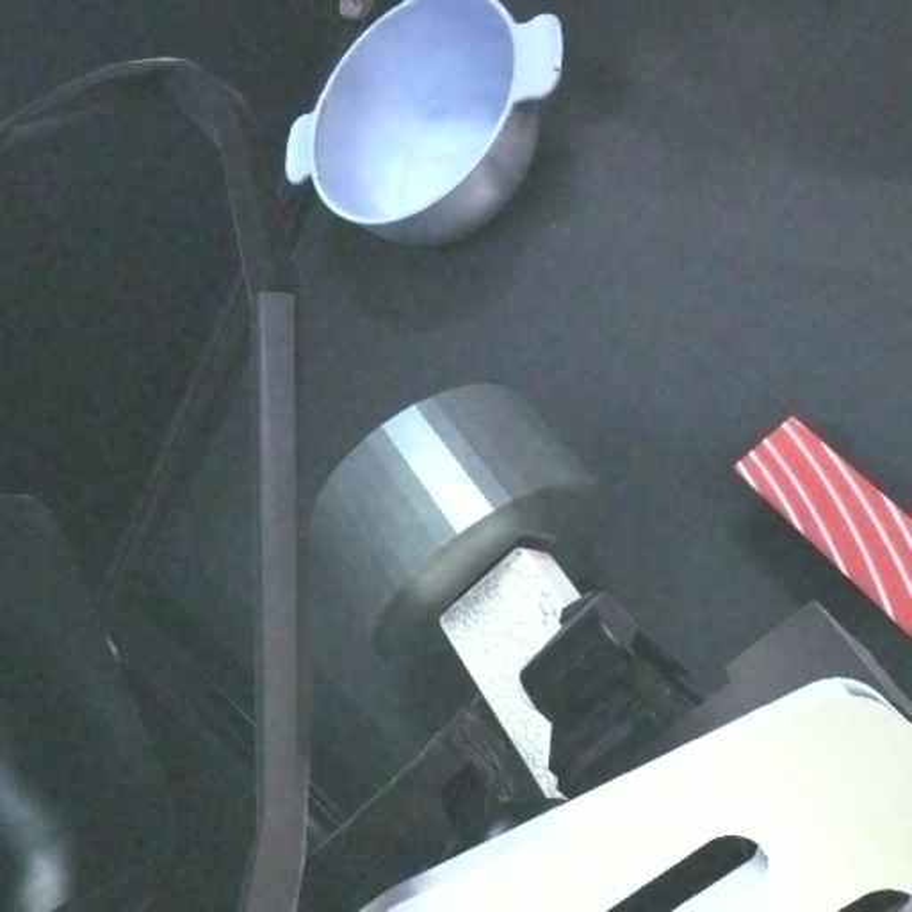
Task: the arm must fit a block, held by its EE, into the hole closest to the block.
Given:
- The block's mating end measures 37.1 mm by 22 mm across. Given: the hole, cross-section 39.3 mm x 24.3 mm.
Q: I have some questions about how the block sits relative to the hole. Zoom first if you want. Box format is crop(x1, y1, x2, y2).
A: crop(350, 470, 590, 710)
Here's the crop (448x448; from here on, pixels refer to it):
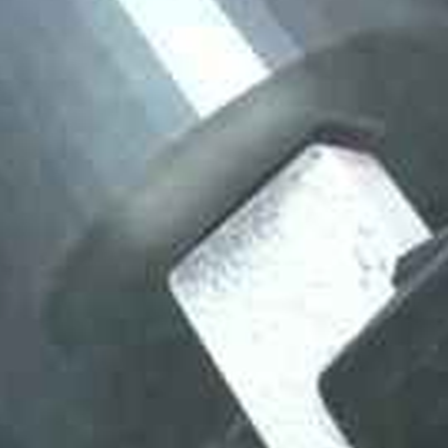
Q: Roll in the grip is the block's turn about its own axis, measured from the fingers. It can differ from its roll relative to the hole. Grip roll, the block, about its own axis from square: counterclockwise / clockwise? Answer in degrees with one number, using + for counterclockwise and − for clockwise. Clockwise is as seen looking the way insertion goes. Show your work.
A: Across its leading end, its midline runs from (194, 276) to (342, 143)
Square in the fingers, that would run from (197, 276) to (339, 142)
So it's rolled about 4° clockwise
Answer: -4
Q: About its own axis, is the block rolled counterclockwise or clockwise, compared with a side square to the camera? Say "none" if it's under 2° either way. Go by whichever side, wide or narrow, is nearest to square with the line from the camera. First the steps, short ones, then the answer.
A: Across its leading end, its midline runs from (194, 276) to (342, 143)
Square to the camera, that would run from (180, 272) to (352, 151)
So it's rolled about 20° counterclockwise
Answer: Counterclockwise
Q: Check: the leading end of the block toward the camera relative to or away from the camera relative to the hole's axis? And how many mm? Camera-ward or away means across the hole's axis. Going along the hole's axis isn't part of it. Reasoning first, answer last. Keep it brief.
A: Leading end at (267, 211), hole at (273, 199)
Gap along the axis ≈ 3.1 mm
Pushed straight in, it lands at (257, 197)
Its miss has a component of 11.1 px toward the camera
Scale that way ≈ 1.87 px/mm
Offset = 11.1 / 1.87 = 5.9 mm
Answer: Toward, 5.9 mm
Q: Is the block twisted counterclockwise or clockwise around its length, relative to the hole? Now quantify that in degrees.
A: Clockwise, 1°
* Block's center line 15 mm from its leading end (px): (316, 283)
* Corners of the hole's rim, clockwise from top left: (163, 269), (321, 119), (379, 132), (232, 268)
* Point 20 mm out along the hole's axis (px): (339, 291)
